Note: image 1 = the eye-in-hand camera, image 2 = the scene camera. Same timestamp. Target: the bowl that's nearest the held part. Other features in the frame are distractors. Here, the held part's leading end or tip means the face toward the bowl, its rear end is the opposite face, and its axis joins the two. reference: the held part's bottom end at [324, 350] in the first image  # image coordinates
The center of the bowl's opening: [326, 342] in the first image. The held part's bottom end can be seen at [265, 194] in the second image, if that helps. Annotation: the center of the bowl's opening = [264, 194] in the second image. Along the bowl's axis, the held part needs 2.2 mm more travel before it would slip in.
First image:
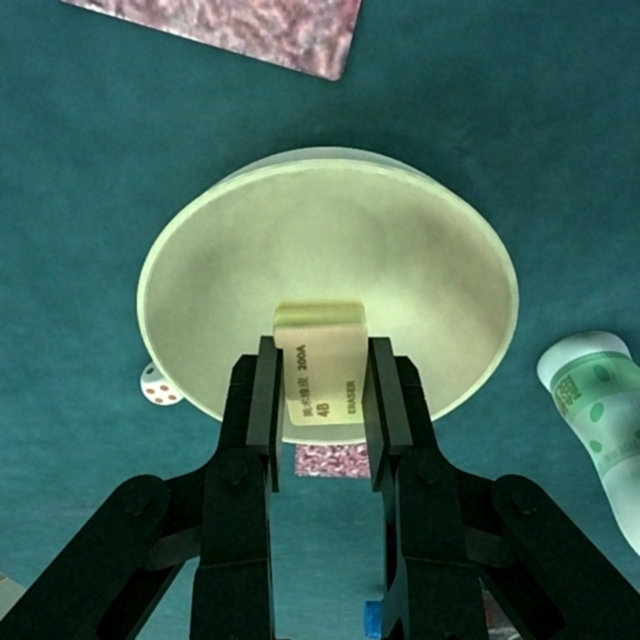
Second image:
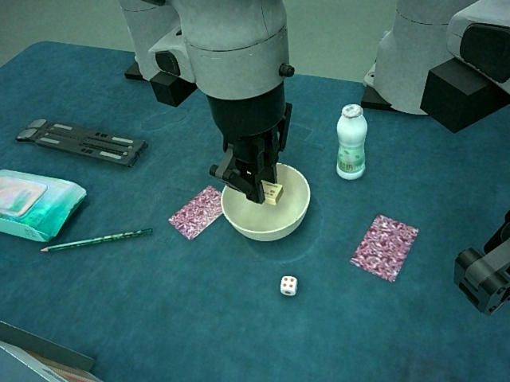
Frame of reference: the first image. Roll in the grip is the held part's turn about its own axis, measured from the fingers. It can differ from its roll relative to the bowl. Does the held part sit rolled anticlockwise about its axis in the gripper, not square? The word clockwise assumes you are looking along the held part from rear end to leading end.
Yes
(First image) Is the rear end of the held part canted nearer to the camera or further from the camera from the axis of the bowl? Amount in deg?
Nearer, 1 degree
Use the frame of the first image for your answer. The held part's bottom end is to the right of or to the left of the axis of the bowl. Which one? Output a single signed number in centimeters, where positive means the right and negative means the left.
-0.09
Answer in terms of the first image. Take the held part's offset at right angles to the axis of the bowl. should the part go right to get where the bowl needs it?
yes
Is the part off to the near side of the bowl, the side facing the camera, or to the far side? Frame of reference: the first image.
far
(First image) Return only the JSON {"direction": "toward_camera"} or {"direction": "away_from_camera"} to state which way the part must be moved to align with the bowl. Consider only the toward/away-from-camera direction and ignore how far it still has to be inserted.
{"direction": "toward_camera"}
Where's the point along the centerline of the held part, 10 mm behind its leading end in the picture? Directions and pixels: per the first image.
[324, 374]
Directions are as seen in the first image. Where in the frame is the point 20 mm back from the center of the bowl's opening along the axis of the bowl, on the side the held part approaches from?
[327, 392]
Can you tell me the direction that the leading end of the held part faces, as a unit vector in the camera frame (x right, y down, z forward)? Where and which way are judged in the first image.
[-0.01, -0.64, 0.77]
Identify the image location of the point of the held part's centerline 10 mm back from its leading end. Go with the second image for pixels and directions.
[264, 189]
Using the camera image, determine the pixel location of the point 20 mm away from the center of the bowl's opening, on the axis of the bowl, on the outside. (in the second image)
[262, 185]
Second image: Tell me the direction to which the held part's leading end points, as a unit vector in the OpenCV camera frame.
[0.16, 0.64, 0.75]
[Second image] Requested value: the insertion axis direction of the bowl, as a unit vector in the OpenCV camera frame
[0.15, 0.63, 0.76]
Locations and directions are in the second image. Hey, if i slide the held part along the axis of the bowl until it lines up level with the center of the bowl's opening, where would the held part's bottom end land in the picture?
[265, 195]
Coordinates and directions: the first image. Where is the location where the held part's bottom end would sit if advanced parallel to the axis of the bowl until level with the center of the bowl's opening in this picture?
[324, 345]
